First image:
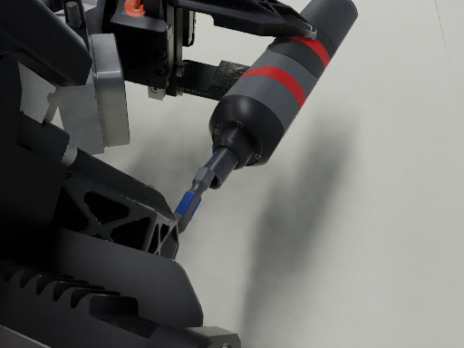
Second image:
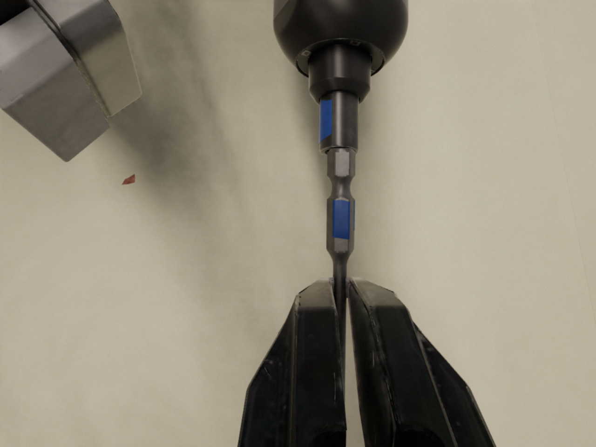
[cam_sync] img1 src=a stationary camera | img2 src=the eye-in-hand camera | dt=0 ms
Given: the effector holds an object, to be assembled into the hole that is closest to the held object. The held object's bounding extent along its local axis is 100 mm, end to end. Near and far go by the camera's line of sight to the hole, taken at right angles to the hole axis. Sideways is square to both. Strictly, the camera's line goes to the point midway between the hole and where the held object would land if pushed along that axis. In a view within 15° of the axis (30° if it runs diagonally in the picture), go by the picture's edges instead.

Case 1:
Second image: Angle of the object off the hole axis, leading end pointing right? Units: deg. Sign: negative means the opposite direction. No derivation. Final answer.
0

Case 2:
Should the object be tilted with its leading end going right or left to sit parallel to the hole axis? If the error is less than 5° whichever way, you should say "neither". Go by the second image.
neither

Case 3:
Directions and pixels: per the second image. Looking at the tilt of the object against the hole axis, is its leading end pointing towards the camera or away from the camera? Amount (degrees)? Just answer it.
11° towards

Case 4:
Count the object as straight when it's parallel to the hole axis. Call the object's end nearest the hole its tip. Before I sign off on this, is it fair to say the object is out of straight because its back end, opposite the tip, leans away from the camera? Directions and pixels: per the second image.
Yes

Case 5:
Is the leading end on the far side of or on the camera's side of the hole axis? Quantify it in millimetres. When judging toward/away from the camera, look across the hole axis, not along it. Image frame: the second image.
4.8 mm to the camera's side

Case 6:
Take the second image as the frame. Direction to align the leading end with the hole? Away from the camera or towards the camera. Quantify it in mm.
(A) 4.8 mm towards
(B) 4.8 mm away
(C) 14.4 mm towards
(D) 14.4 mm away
B

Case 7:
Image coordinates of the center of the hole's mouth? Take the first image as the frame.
[210, 179]

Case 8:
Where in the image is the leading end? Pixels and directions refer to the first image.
[207, 171]

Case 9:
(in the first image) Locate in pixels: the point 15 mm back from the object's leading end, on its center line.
[190, 201]

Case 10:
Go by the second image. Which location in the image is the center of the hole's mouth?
[338, 152]

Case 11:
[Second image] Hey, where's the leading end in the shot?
[341, 148]

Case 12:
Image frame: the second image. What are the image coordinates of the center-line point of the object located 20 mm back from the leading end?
[340, 227]

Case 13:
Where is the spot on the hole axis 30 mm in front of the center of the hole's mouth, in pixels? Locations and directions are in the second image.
[337, 266]

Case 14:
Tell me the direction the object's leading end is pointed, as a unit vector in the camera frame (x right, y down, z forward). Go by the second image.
[0.00, -1.00, -0.08]

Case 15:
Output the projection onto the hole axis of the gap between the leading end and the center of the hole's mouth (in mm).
0.5

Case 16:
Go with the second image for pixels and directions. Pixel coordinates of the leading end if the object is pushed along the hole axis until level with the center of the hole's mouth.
[341, 146]

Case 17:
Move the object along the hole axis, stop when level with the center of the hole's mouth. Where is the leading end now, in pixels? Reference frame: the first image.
[208, 170]
